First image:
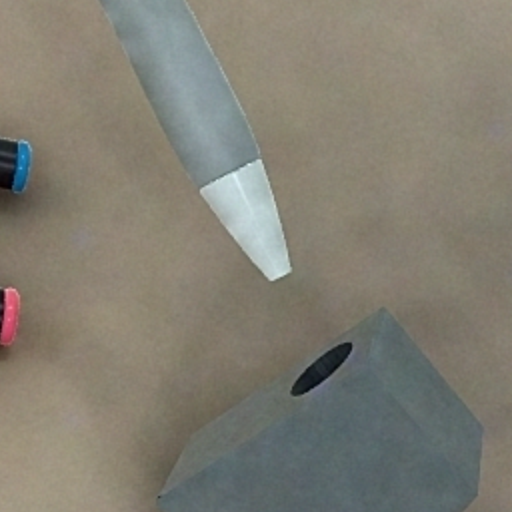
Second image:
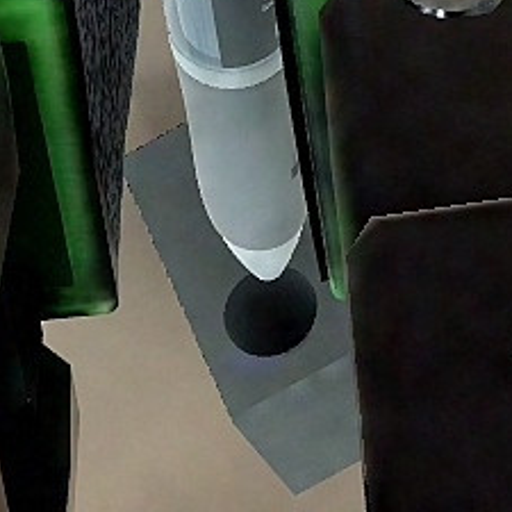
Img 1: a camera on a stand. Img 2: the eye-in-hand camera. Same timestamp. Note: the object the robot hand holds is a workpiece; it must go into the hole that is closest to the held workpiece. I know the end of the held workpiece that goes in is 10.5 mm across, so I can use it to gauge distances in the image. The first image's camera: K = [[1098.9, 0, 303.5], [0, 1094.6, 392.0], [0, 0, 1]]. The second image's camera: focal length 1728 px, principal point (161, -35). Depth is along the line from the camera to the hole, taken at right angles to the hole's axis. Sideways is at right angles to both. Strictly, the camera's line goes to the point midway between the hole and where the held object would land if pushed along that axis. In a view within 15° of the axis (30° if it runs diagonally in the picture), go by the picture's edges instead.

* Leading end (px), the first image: (281, 276)
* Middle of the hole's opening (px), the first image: (321, 368)
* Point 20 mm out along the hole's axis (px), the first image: (229, 262)
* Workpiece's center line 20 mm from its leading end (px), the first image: (215, 145)
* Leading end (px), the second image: (267, 266)
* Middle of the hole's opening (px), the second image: (270, 310)
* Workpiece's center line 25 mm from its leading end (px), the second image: (252, 165)
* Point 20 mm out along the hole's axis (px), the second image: (213, 231)
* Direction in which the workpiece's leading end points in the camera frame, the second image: [0.11, 0.54, 0.84]
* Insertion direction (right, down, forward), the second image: [0.35, 0.57, 0.74]
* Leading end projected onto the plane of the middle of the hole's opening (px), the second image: (304, 319)
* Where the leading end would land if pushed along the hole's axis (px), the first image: (341, 348)
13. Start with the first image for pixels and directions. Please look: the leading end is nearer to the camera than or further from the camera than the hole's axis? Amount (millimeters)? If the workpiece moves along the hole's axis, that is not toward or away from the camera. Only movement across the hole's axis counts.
1.5 mm further
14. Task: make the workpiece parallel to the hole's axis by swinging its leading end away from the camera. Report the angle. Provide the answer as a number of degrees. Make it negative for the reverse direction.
7
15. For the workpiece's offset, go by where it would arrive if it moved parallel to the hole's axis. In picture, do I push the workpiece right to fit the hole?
No
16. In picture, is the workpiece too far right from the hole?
Yes
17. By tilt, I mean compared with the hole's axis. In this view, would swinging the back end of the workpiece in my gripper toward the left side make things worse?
No
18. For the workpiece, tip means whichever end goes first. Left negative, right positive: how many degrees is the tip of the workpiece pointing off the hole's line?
-14°
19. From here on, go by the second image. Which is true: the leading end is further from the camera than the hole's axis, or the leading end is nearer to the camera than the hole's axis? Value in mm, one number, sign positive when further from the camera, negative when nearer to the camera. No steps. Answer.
-3.5
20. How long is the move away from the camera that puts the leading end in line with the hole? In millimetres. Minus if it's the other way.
3.5
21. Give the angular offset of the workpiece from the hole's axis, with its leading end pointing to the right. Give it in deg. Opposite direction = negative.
-10
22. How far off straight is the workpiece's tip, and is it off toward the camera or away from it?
11°, away from the camera
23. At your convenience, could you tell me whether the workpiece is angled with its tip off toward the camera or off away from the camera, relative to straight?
Away
